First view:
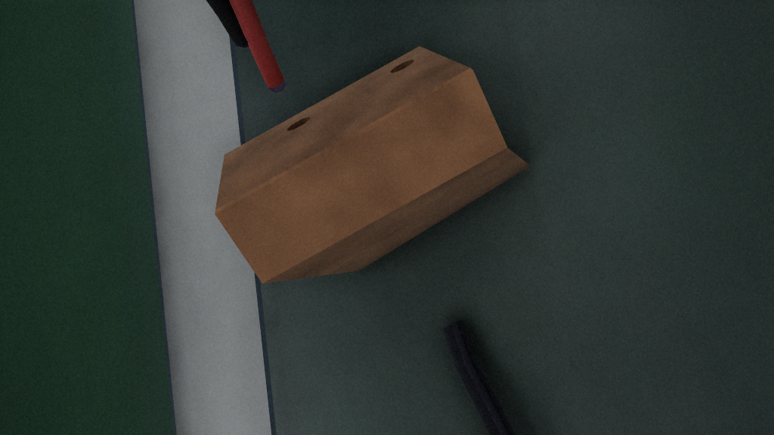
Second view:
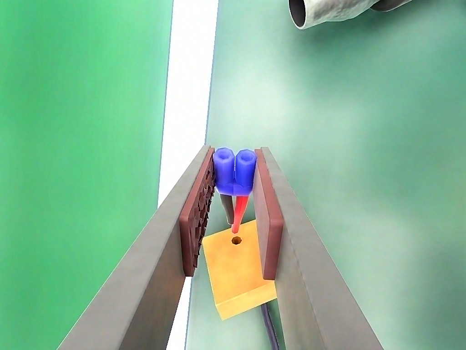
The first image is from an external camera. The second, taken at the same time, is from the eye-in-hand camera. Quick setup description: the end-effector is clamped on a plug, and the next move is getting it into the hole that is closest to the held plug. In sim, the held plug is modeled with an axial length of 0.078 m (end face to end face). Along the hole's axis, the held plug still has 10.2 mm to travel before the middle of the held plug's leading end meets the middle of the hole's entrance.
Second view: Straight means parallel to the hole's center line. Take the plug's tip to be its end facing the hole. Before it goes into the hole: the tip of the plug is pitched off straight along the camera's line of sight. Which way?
Away from the lens
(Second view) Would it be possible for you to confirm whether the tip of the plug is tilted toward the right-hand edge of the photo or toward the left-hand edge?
It is tilted toward the left-hand edge.
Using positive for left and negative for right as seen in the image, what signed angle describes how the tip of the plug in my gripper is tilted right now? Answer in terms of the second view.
6°
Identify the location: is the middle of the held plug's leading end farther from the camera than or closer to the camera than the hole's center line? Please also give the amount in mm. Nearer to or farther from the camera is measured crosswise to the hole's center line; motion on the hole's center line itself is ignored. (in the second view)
0 mm
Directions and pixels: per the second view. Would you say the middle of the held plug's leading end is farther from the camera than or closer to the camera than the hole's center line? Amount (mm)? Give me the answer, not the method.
0 mm
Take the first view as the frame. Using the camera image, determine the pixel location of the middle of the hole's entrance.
[298, 123]
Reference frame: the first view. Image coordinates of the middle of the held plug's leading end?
[280, 91]
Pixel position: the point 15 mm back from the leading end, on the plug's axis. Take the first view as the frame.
[255, 43]
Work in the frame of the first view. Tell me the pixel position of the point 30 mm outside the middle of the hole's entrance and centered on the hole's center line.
[240, 24]
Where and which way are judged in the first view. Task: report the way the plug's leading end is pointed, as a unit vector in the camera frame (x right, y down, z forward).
[0.31, 0.68, 0.66]
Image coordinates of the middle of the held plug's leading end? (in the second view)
[234, 231]
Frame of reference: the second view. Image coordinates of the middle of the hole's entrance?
[236, 240]
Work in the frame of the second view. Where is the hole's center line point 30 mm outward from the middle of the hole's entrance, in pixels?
[230, 211]
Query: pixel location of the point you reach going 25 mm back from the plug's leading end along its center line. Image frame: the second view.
[235, 215]
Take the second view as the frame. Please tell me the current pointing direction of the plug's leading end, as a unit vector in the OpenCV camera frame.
[-0.01, 0.61, 0.79]
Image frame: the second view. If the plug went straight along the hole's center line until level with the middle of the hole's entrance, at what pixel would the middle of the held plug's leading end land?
[236, 240]
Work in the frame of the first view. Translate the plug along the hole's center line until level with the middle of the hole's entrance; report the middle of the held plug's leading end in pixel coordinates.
[299, 123]
